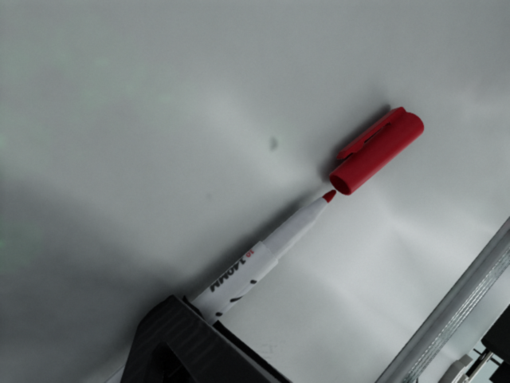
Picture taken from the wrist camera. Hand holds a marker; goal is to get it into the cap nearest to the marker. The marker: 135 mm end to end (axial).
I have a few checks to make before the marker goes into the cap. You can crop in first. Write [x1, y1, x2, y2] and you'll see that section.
[270, 160, 370, 260]
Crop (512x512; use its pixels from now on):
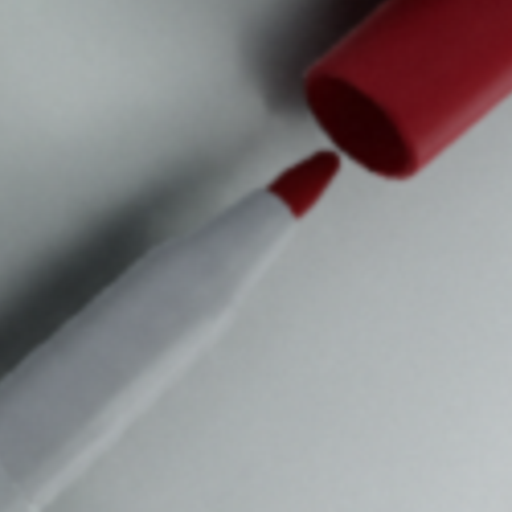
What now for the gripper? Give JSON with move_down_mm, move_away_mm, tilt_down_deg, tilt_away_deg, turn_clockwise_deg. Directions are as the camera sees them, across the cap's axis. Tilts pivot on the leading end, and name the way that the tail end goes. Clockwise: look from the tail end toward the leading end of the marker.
{"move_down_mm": -0.6, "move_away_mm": -2.8, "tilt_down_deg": -2, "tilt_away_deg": 2, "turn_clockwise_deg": 0}
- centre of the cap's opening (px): (356, 125)
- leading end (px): (335, 154)
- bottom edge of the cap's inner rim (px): (403, 172)
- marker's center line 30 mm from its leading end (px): (48, 418)
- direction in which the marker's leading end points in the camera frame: [0.75, -0.63, 0.19]
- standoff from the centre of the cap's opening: 1.5 mm
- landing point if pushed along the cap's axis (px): (350, 141)
